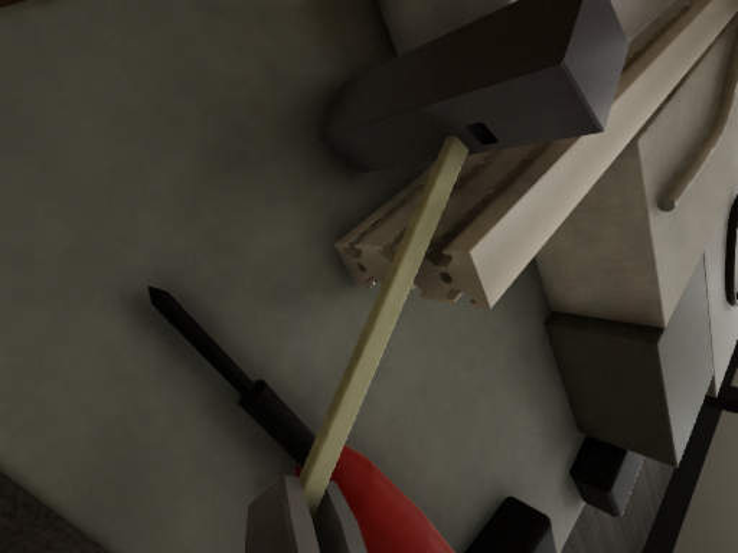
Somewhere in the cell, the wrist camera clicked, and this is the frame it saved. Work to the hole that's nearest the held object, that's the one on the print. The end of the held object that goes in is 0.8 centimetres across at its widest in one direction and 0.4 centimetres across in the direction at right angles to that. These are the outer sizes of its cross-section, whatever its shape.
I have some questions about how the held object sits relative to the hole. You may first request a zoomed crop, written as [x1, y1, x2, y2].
[380, 100, 530, 250]
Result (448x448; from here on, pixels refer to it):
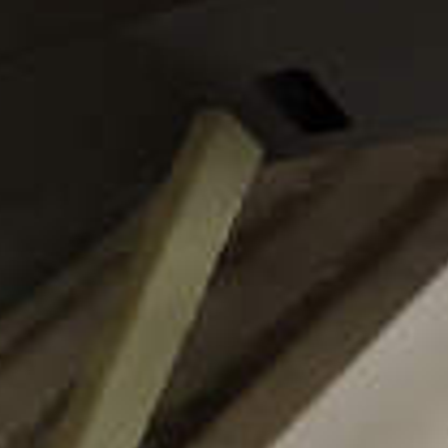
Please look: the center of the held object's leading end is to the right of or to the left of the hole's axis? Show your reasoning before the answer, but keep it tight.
Leading end at (231, 128), hole at (303, 102)
Gap along the axis ≈ 2.8 mm
Pushed straight in, it lands at (240, 105)
Its miss has a component of 58.9 px to the left
Scale that way ≈ 9.83 px/mm
Offset = 58.9 / 9.83 = 6.0 mm
Final answer: Left
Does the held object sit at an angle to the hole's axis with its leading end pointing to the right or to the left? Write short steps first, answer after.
Leading end at (231, 128)
30 mm back along its center line: (122, 381)
If it were straight, that would be at (136, 384)
The difference has a component of 14.7 px to the left
At about 10.06 px/mm, that's 14.7 / 10.06 = 1.5 mm
Its rear end leans asin(1.5 / 30) = 3° that way, so its leading end points to the right
Final answer: Right
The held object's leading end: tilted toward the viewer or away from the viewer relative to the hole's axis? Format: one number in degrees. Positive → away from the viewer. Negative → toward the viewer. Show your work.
If it were straight, the held object would be seen about 59° from end-on
It's seen about 60° from end-on
Its rear end leans 60 - 59 = 1° away from the viewer, so its leading end points toward the viewer
Final answer: -1
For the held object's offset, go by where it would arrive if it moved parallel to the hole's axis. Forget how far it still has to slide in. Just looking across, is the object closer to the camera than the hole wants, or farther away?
farther away
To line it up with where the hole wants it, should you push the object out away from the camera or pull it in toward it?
Pull in
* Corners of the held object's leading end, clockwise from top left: (194, 107), (224, 101), (268, 148), (238, 152)
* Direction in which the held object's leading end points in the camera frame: [0.40, -0.90, 0.16]
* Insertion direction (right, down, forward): [0.35, -0.92, 0.18]
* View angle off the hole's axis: 57°
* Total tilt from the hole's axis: 3°
